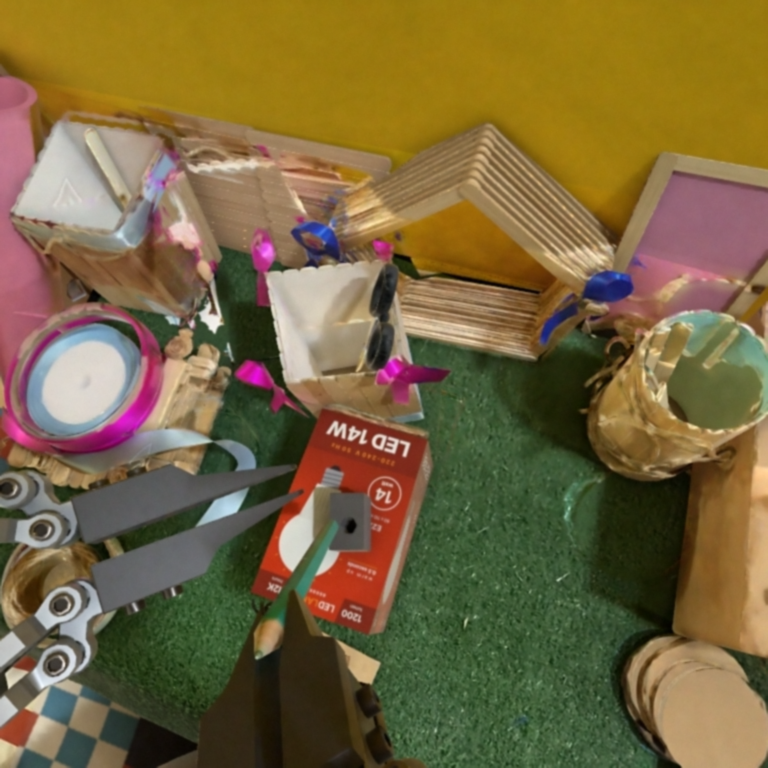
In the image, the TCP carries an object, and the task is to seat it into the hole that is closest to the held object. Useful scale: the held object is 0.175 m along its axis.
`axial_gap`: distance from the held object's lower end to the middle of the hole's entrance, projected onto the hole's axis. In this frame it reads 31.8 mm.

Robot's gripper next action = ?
Swing the object's tail end 7 deg to the left and 13 deg toward the top of the picture, pivoting on its leading end. Move the object 2.8 mm to the right and 2.9 mm toward the top of the picture. Then guide it straight in.
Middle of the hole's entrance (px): (348, 525)
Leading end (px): (331, 526)
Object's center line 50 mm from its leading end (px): (320, 545)
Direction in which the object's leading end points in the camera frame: [0.00, 0.09, 1.00]
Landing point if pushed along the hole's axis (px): (343, 530)
